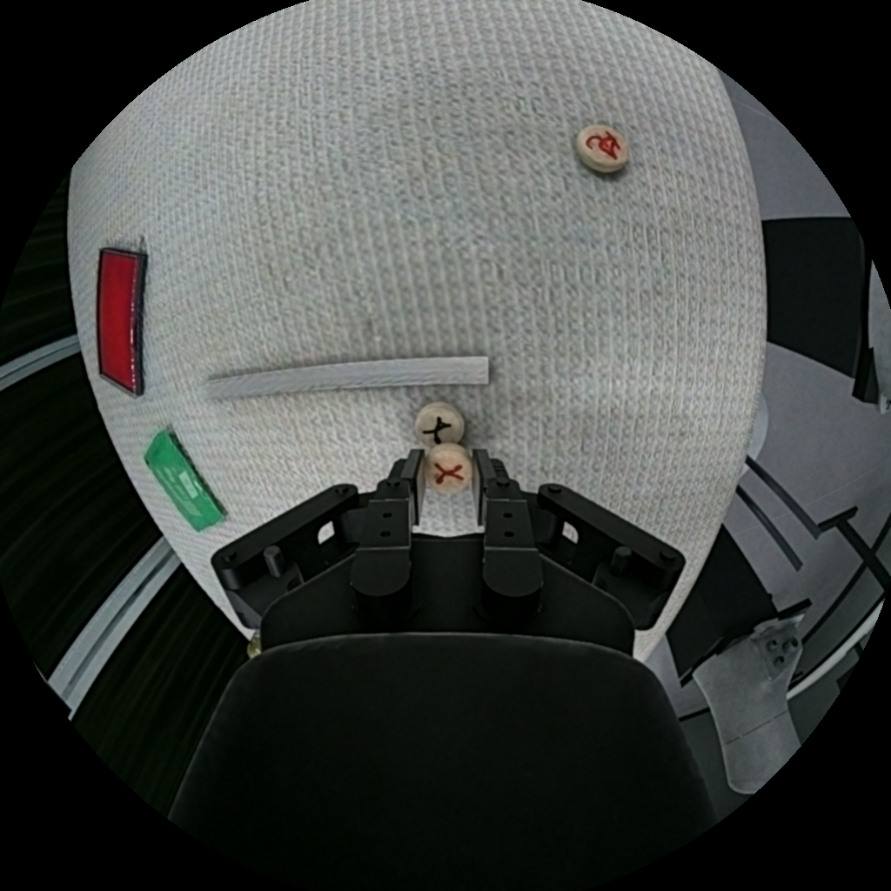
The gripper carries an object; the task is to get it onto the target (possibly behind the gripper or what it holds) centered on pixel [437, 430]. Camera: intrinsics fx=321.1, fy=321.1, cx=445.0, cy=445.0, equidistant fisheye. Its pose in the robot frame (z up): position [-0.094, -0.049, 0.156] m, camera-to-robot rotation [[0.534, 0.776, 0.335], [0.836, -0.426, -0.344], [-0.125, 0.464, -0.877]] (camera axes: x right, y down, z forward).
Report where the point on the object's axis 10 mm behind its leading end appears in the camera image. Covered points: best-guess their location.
(448, 472)

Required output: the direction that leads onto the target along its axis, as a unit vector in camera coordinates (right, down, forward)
[0.12, -0.46, 0.88]

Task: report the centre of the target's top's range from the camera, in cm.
16.2 cm

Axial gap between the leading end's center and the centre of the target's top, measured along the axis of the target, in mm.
5 mm

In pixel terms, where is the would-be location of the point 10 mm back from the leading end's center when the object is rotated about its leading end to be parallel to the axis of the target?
(446, 473)

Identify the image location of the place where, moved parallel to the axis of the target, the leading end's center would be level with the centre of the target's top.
(449, 458)

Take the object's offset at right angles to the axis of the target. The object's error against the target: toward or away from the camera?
Away

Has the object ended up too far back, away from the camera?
Yes

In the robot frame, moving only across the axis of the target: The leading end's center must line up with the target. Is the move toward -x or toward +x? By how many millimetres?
17 mm -x

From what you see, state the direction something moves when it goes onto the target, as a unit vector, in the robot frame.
[0.00, 0.00, -1.00]

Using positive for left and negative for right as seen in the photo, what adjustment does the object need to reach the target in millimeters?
+10 mm

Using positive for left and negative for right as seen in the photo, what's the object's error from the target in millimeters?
-10 mm

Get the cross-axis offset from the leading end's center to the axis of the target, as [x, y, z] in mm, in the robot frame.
[-16.7, 3.4, 0.0]

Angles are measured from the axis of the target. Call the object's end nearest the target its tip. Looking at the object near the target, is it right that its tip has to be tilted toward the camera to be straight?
Yes

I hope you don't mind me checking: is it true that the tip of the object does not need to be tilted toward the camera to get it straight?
No

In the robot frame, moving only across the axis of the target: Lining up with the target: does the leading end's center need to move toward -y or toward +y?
+y
